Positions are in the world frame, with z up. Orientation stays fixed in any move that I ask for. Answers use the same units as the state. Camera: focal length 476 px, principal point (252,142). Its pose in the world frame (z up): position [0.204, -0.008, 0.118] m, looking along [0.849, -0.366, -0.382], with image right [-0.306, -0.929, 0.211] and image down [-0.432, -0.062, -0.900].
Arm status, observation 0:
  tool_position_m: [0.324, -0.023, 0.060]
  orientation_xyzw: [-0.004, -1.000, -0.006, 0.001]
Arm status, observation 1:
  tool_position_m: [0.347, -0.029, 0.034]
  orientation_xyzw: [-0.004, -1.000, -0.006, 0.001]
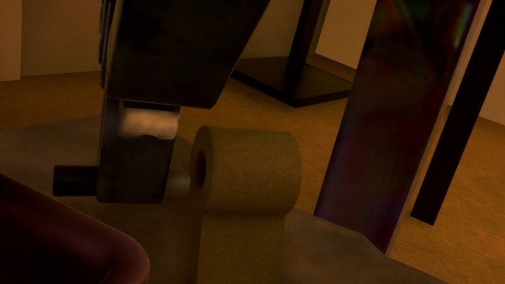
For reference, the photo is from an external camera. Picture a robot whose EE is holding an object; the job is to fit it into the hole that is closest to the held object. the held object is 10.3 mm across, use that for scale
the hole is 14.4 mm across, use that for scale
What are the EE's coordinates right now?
[0.347, -0.029, 0.034]

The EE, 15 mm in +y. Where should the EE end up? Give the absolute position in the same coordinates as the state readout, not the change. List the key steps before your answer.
Now at [0.347, -0.029, 0.034]
Move by [0.000, 0.015, 0.000]
x: 0.347 + 0.000 = 0.347
y: -0.029 + 0.015 = -0.014
z: 0.034 + 0.000 = 0.034
Final answer: [0.347, -0.014, 0.034]

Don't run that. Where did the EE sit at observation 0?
[0.324, -0.023, 0.060]
